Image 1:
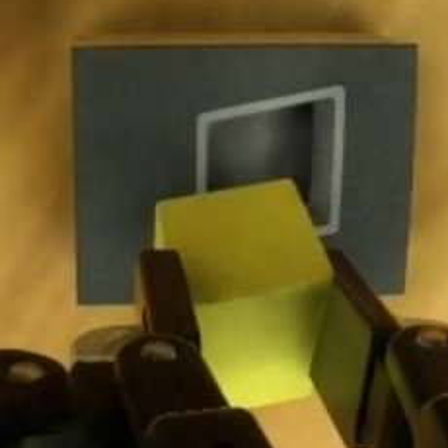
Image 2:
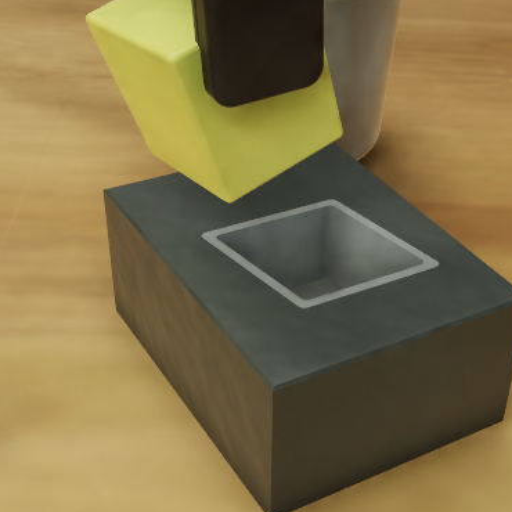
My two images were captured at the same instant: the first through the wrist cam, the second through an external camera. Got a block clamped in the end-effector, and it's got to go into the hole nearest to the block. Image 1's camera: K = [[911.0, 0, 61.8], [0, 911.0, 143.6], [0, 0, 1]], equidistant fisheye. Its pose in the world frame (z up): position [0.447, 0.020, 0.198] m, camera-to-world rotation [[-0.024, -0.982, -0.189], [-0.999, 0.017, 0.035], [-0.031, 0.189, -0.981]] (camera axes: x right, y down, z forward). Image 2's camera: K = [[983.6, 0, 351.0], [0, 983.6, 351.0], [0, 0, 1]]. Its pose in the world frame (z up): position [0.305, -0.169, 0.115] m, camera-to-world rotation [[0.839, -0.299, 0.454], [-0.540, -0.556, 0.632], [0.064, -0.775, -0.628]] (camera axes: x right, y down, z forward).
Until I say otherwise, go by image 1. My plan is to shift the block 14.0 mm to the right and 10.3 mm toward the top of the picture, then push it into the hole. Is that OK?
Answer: No. Swing the block's rear end 20° toward the top of the picture, pivoting on its leading end. Then make that move, and guide it straight in.
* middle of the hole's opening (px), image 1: x=270, y=174
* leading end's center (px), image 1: x=219, y=244
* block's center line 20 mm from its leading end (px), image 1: x=234, y=307
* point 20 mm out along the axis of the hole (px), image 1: x=288, y=195
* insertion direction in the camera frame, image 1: [0.03, -0.19, 0.98]
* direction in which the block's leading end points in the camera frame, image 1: [0.00, -0.51, 0.86]
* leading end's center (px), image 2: x=246, y=145
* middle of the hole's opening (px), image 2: x=319, y=249
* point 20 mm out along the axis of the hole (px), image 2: x=323, y=165
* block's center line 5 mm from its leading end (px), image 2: x=239, y=126
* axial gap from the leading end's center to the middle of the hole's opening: 20.0 mm
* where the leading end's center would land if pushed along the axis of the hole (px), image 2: x=246, y=228
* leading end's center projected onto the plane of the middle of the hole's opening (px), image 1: x=207, y=218
